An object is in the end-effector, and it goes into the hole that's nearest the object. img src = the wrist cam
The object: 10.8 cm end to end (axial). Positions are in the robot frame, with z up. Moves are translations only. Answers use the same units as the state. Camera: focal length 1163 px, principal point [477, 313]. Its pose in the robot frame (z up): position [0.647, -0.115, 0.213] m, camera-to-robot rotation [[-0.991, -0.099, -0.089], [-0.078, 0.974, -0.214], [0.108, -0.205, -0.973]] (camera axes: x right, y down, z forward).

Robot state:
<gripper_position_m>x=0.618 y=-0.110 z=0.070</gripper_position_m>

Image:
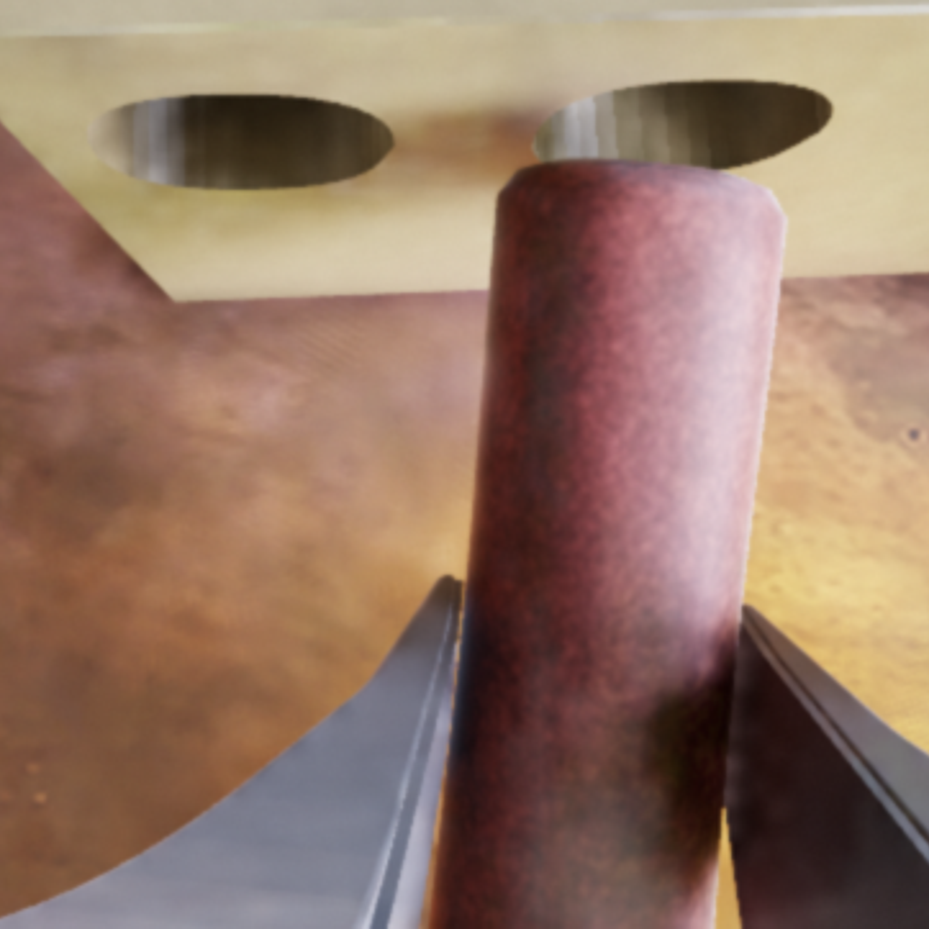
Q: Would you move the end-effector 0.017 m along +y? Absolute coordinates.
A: x=0.618 y=-0.093 z=0.070
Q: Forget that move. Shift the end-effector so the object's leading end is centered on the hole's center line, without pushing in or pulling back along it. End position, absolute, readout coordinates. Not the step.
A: x=0.612 y=-0.111 z=0.066
